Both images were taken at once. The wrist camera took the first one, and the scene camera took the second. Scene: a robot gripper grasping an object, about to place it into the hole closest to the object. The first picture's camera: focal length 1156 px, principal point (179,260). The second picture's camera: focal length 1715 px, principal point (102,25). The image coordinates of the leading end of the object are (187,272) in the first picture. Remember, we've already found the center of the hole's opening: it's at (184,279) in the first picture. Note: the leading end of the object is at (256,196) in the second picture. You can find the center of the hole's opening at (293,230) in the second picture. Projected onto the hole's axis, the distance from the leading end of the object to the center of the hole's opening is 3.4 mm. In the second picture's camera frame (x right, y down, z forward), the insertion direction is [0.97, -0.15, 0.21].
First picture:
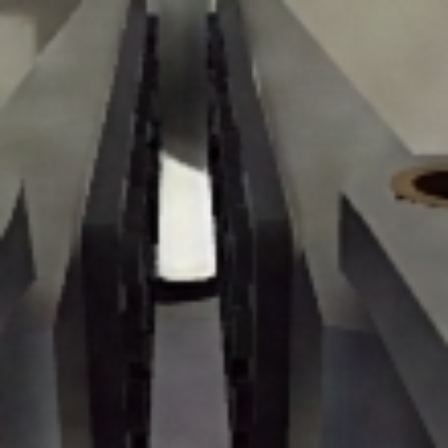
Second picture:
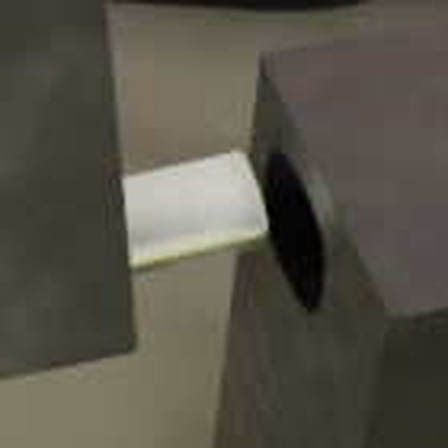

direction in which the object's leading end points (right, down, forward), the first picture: [0.04, 0.94, 0.34]
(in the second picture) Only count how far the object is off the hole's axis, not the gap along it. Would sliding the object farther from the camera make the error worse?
No
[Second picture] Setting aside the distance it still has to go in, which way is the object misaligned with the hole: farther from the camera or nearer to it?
Nearer
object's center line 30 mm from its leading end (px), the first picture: (179,21)
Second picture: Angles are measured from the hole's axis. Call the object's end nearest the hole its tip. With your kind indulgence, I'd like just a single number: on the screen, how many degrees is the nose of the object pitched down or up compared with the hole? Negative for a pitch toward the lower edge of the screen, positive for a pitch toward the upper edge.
+3°
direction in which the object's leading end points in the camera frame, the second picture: [0.97, -0.22, 0.07]
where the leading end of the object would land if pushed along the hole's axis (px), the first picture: (190,295)
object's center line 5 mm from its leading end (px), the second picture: (194,211)
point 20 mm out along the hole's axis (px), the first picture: (170,131)
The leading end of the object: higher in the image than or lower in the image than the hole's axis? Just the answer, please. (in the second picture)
higher
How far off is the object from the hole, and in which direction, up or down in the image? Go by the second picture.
3.1 mm up
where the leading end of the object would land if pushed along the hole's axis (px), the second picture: (296,189)
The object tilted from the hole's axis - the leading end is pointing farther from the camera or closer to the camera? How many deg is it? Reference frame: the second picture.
closer, 9°
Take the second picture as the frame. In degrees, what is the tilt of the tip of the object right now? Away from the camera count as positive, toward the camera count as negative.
-9°
